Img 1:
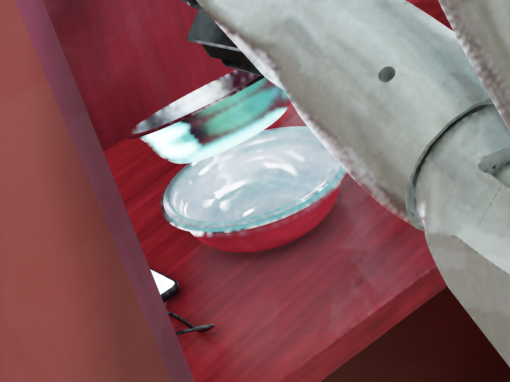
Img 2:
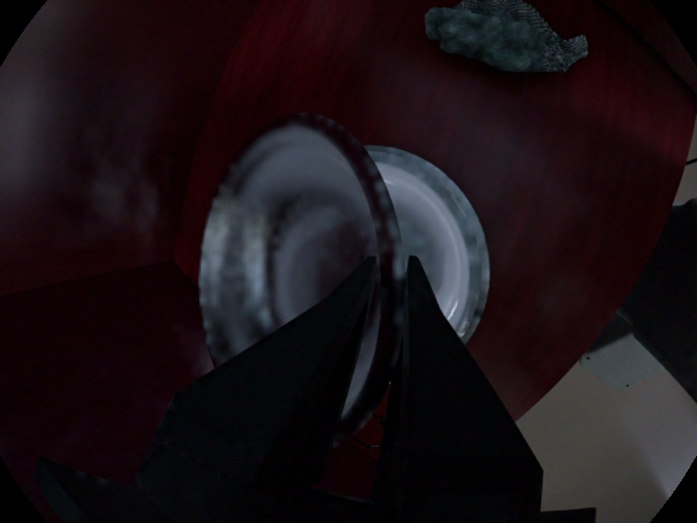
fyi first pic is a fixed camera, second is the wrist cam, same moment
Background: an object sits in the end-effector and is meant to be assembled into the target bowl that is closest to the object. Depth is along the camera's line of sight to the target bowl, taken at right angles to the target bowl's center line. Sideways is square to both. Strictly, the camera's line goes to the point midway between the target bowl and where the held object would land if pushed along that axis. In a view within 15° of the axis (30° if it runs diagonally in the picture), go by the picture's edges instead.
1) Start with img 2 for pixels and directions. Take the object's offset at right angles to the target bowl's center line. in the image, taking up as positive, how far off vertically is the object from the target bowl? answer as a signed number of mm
+4.5 mm
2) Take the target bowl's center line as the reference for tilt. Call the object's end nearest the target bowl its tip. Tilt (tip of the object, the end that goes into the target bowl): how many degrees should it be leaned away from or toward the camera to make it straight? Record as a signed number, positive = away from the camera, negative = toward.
10.0°
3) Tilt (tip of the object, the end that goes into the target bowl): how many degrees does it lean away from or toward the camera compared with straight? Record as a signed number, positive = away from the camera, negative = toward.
-10.0°
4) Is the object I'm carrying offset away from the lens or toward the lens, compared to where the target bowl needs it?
It's offset away from the lens.
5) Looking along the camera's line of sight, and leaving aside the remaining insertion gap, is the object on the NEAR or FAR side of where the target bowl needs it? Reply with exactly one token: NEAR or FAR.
FAR
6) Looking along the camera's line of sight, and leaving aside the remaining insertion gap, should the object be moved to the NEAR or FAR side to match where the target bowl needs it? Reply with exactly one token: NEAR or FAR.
NEAR
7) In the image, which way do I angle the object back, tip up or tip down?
Tip up
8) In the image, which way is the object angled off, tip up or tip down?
Tip down
